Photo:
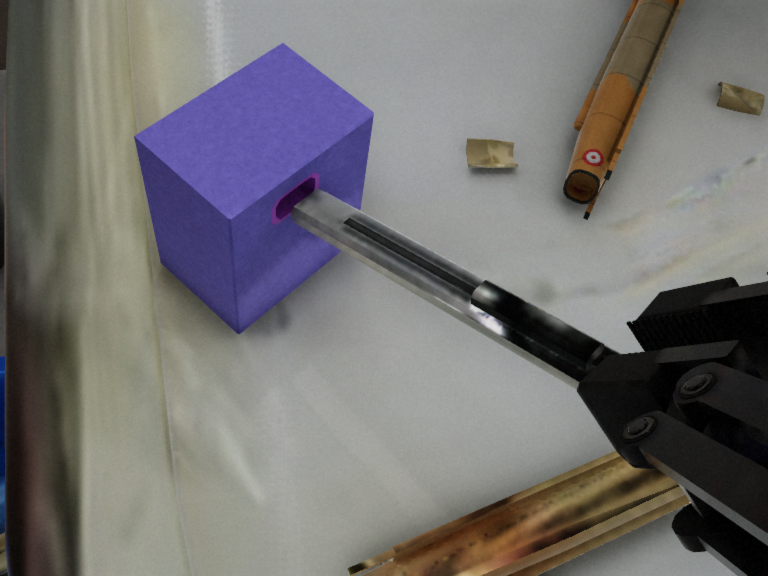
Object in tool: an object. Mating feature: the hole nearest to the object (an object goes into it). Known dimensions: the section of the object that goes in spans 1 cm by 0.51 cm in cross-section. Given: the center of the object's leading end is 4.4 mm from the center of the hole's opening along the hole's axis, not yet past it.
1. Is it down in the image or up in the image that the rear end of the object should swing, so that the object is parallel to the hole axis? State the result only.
down
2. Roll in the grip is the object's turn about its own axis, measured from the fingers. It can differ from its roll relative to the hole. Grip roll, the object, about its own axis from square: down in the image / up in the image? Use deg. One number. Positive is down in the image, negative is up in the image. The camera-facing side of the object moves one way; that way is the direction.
0
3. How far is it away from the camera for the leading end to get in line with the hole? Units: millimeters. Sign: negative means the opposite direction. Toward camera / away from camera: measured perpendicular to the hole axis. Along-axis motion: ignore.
2.0
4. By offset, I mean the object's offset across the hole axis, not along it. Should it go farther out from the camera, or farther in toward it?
Farther out from the camera, 2.0 mm.
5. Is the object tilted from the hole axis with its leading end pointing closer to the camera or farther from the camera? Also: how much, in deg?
farther, 15°
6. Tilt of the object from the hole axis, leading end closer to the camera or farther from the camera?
farther
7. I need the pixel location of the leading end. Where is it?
(307, 205)
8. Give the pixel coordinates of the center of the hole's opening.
(295, 198)
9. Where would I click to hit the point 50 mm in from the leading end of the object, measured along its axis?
(479, 303)
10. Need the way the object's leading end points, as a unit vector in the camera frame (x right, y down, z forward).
[-0.73, -0.44, 0.52]
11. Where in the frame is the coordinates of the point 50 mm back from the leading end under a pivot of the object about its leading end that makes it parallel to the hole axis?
(472, 343)
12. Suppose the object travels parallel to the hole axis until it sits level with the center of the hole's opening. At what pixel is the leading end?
(294, 194)
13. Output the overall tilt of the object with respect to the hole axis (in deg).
17°
